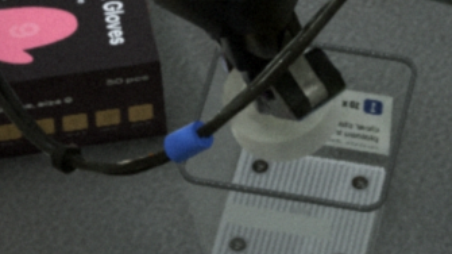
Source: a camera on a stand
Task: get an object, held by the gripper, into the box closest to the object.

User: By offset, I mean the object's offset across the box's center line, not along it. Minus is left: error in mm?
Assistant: -6.8 mm
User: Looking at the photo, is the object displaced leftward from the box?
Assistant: Yes
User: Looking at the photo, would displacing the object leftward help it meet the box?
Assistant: No
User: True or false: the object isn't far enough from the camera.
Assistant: True
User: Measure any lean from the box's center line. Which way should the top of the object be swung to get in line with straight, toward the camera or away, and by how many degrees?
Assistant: Away from the camera, 11°
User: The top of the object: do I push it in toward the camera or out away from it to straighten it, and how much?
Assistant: Out away from the camera, 11 degrees
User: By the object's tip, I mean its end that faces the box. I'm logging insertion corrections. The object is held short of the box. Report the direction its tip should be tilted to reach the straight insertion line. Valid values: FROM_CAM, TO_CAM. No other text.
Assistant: TO_CAM
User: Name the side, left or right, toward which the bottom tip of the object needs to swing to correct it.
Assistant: left
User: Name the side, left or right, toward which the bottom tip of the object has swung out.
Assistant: right
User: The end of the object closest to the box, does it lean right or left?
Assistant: It leans right.
